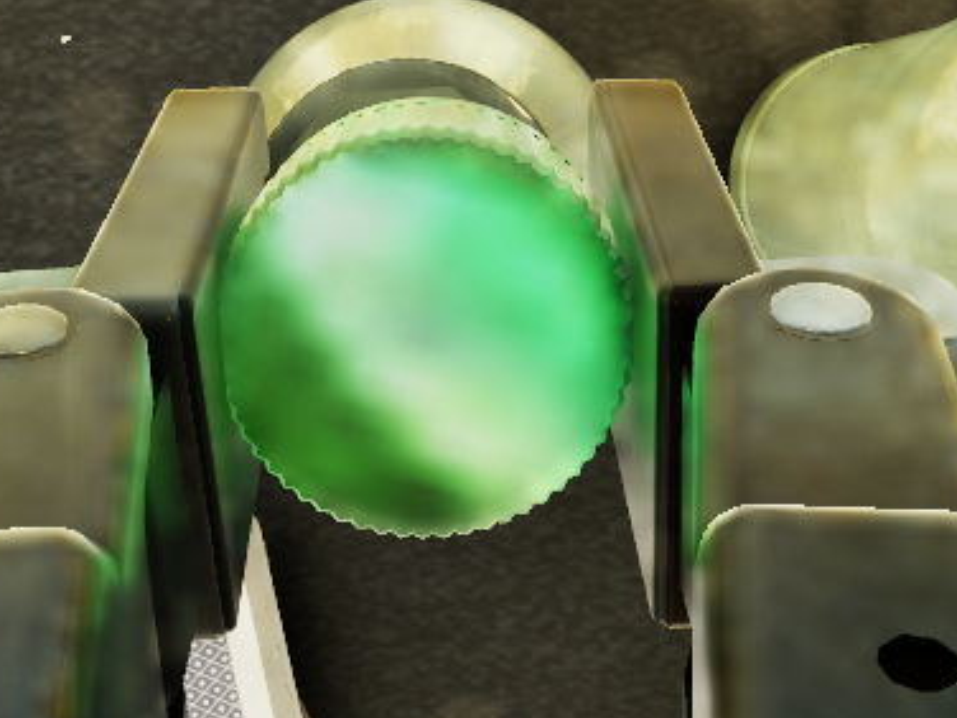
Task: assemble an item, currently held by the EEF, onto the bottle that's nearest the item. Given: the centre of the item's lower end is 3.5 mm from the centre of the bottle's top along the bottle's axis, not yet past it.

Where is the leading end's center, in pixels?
(429, 282)
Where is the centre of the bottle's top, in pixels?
(403, 226)
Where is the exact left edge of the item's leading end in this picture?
(242, 282)
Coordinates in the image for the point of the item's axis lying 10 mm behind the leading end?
(426, 317)
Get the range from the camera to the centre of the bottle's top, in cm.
11.5 cm
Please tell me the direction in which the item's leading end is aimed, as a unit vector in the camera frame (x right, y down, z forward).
[-0.02, -0.15, 0.99]
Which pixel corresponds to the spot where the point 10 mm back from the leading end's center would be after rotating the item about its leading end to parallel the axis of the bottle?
(427, 295)
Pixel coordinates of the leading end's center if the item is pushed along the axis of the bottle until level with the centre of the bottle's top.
(430, 278)
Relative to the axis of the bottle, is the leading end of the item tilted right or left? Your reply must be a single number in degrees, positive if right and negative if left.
0
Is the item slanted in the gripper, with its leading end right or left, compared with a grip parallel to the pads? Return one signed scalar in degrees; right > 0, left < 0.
0
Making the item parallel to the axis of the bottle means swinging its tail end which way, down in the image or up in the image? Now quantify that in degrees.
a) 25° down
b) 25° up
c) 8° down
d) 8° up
d
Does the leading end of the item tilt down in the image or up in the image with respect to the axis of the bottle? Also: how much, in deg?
8° up
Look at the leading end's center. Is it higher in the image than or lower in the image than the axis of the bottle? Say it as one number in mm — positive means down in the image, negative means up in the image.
3.7
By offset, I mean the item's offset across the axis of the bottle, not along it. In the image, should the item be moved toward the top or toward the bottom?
Top
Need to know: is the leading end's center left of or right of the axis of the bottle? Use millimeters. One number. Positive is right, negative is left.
1.9
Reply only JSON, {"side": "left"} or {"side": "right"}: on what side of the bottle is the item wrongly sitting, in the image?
{"side": "right"}
